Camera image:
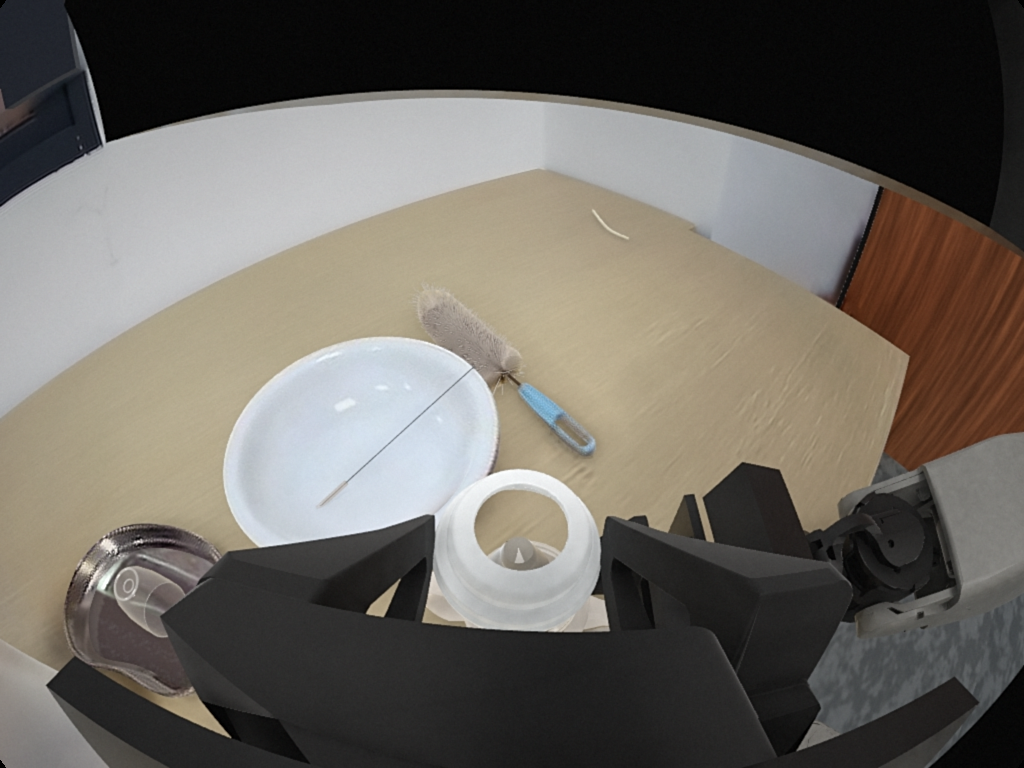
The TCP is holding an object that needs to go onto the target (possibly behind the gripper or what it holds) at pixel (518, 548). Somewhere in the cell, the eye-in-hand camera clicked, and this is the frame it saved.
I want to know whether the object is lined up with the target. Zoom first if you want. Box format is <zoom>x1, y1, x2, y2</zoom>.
<zoom>370, 400, 660, 690</zoom>
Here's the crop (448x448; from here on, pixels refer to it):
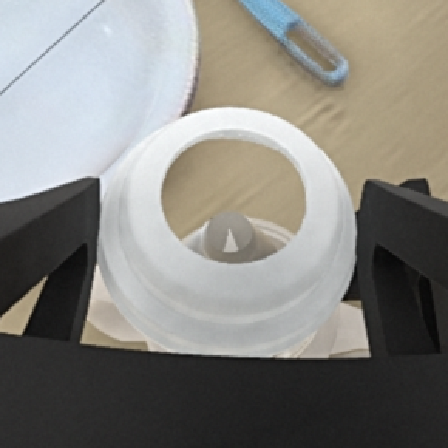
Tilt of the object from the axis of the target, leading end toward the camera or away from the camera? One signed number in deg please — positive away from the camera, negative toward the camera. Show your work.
Leading end at [226, 238]
20 mm back along its center line: [233, 201]
If it were straight, that would be at [225, 193]
The difference has a component of 7.9 px toward the camera
At about 5.04 px/mm, that's 7.9 / 5.04 = 1.6 mm
Its rear end leans asin(1.6 / 20) = 5° that way, so its leading end points away from the camera
Answer: 5
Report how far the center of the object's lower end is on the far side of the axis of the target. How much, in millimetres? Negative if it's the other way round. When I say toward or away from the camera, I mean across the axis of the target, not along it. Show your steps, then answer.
Leading end at [226, 238], target at [229, 230]
Gap along the axis ≈ 3.7 mm
Pushed straight on, it lands at [226, 245]
Its miss has a component of 15.8 px toward the camera
Scale that way ≈ 4.36 px/mm
Offset = 15.8 / 4.36 = 3.6 mm
Answer: -3.6
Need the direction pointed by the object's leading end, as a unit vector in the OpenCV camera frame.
[-0.05, 0.66, 0.75]
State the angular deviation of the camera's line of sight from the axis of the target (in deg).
24
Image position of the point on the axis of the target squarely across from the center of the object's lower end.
[229, 222]
